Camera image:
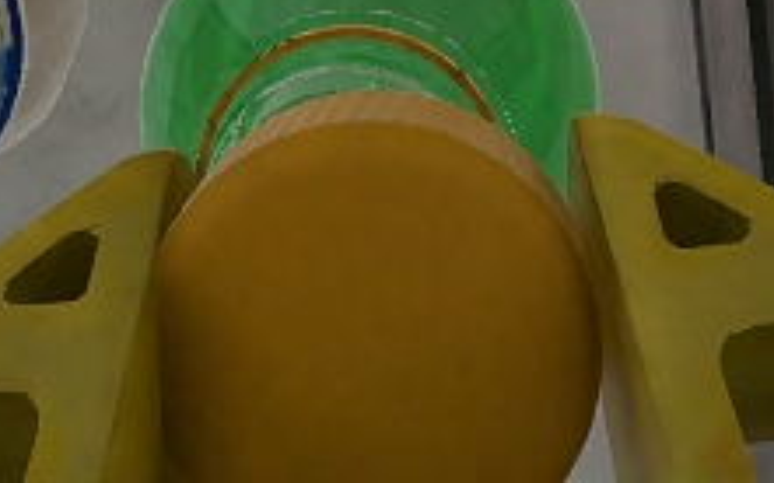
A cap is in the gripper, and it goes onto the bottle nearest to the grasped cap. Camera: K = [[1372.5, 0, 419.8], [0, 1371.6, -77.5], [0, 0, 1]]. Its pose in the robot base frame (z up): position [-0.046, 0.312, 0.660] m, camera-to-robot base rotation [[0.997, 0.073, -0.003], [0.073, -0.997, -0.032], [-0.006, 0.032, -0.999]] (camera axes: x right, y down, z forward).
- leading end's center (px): x=377, y=301
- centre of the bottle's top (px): x=344, y=214
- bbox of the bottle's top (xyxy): [201, 72, 486, 353]
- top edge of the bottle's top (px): x=343, y=70
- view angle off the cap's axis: 16 degrees
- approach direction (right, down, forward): [0.01, -0.03, 1.00]
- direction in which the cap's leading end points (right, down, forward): [0.02, -0.01, 1.00]
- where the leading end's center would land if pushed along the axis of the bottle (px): x=386, y=223
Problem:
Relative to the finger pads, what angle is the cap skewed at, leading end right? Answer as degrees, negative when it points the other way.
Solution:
+1
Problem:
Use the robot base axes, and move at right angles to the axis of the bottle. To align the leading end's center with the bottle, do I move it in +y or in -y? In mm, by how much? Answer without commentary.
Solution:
0.6 mm +y
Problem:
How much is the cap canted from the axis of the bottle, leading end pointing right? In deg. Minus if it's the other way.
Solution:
+1
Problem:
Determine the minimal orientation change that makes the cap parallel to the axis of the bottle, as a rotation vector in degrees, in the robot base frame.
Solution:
[1, 1, 0]
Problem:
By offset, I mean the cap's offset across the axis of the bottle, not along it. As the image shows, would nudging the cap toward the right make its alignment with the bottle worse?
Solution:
Yes
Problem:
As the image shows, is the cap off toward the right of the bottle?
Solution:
Yes
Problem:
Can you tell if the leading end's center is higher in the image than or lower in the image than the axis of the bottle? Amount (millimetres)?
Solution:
0.8 mm lower
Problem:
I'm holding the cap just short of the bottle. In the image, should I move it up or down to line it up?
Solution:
up
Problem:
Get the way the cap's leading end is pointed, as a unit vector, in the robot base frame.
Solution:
[0.02, -0.02, -1.00]
